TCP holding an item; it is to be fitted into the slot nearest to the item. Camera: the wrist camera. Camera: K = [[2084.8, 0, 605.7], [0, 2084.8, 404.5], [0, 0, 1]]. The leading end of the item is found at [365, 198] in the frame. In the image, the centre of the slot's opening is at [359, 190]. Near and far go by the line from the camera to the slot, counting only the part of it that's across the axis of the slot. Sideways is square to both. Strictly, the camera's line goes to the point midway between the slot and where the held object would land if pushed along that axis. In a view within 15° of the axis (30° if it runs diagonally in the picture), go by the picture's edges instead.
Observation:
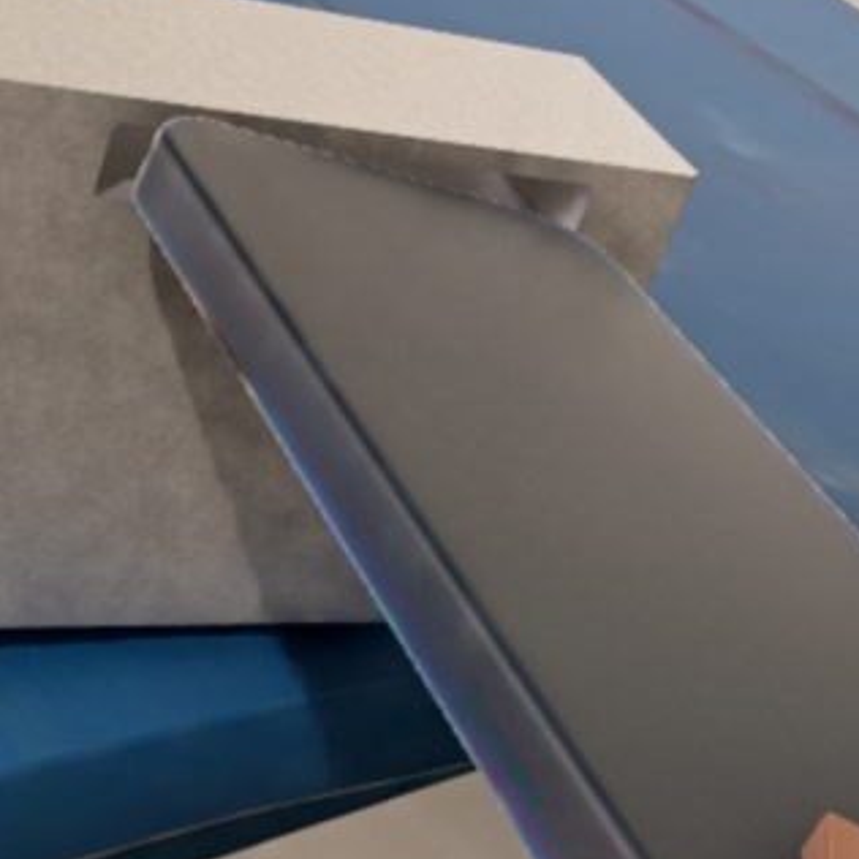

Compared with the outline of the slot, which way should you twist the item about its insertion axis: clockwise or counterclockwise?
Twist it counterclockwise.
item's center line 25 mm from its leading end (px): [438, 293]
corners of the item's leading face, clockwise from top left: [179, 107], [557, 217], [525, 276], [147, 176]
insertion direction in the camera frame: [-0.46, -0.56, 0.69]
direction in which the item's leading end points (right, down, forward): [-0.46, -0.56, 0.69]
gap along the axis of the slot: 2.5 mm
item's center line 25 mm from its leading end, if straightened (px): [438, 293]
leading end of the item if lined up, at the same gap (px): [366, 199]
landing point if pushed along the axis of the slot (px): [358, 189]
